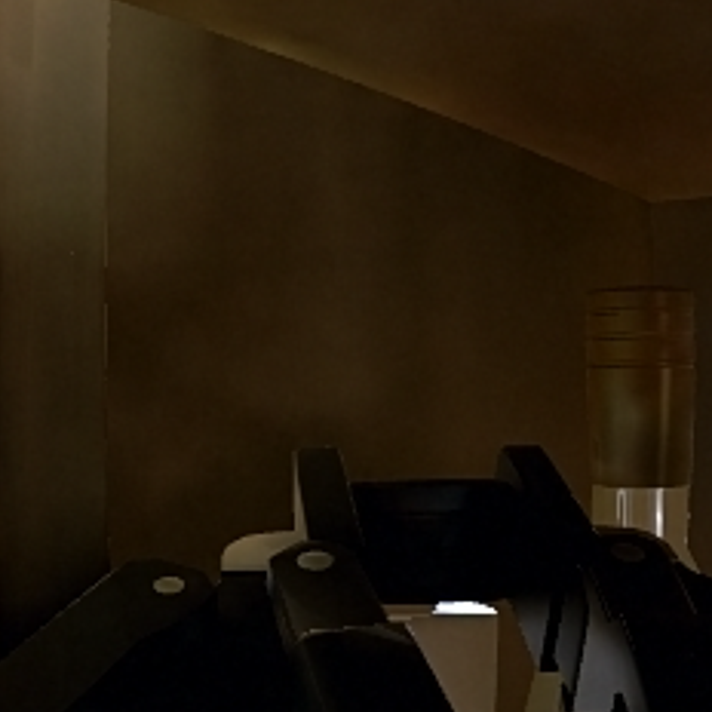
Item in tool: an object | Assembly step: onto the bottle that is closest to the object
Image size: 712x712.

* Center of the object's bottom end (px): (424, 598)
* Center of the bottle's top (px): (422, 614)
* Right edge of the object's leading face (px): (515, 596)
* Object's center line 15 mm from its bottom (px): (423, 507)
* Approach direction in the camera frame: [0.01, 1.00, 0.00]
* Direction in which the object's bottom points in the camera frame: [0.00, 0.99, -0.14]
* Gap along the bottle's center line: 2.6 mm
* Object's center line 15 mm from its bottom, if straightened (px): (425, 507)
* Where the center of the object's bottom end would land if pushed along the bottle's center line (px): (424, 614)
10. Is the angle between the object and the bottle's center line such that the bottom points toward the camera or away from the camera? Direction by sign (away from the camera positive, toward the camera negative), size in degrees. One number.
-7.9
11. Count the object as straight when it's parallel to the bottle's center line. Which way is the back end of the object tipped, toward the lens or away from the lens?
Away from the lens
